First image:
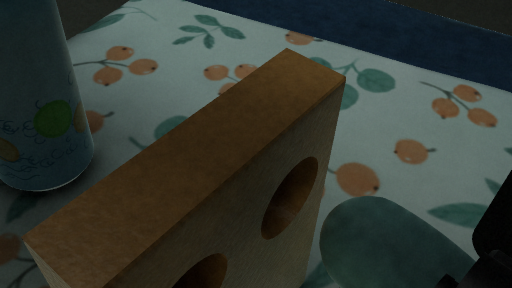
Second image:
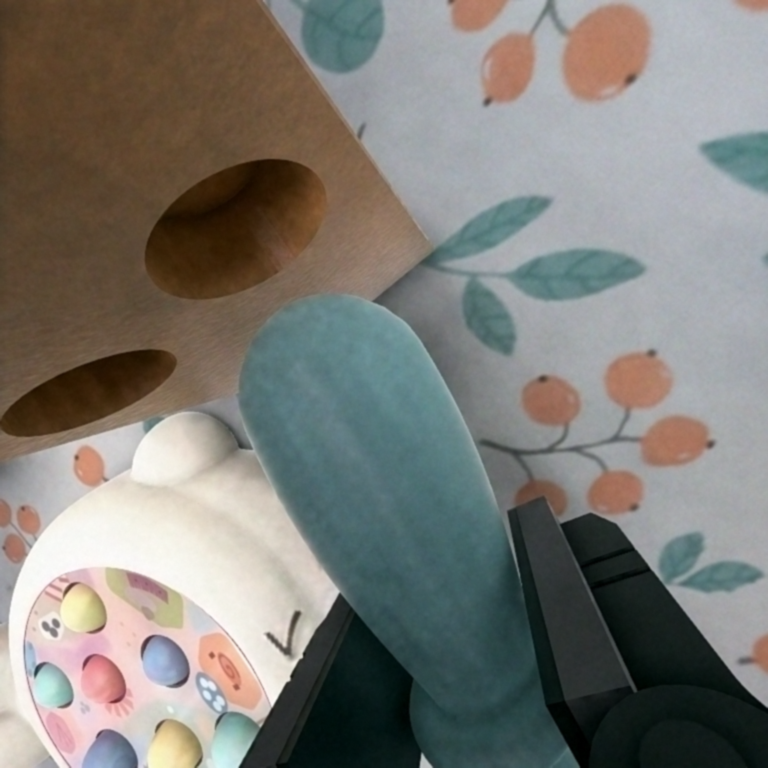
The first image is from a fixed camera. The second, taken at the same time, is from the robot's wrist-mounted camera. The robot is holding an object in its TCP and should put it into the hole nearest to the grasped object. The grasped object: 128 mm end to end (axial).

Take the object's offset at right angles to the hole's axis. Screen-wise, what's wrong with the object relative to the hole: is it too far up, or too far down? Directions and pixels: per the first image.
It's too far up on the screen.
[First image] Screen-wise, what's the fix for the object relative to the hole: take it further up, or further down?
Take it further down on the screen.
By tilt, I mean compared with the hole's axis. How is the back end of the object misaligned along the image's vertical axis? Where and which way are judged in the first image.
Tilted down
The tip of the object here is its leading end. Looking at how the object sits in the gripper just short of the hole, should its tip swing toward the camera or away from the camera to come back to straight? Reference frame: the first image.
Its tip should swing 6.3° toward the camera.
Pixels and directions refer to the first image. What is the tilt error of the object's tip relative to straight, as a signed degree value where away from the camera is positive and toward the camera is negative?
+6.3°
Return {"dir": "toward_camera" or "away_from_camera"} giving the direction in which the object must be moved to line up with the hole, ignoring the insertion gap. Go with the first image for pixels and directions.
{"dir": "away_from_camera"}
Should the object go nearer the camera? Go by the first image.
No
